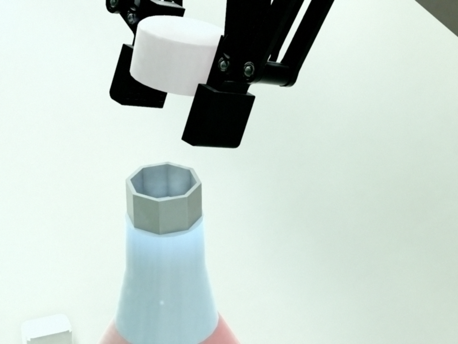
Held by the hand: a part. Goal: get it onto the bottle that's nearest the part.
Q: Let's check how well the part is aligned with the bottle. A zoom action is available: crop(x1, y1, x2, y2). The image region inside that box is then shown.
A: crop(60, 0, 330, 270)
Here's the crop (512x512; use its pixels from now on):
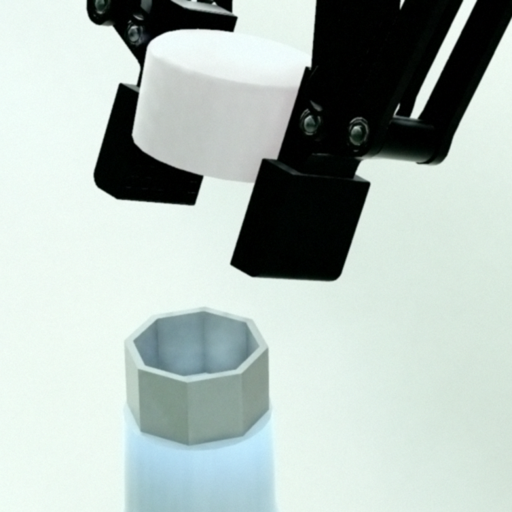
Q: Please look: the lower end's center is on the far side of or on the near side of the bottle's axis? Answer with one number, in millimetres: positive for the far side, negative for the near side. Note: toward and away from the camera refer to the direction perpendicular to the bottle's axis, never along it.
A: -1
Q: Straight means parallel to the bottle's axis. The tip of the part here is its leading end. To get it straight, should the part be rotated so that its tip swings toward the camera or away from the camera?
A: Away from the camera
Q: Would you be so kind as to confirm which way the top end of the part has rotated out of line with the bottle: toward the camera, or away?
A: Away
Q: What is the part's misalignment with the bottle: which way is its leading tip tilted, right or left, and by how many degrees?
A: Left, 11 degrees
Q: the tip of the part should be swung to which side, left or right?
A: right
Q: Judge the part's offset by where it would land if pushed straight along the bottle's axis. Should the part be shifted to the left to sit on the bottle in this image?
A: Yes
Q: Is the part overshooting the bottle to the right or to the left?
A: right
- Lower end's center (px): (223, 150)
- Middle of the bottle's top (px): (196, 343)
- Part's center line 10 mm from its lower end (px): (233, 92)
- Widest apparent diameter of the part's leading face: 184 px
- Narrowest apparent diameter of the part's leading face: 56 px
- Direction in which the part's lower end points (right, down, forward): [-0.18, 0.91, 0.36]
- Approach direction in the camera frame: [0.00, 0.86, 0.52]
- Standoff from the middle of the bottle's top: 37 mm
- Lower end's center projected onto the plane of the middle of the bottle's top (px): (227, 345)
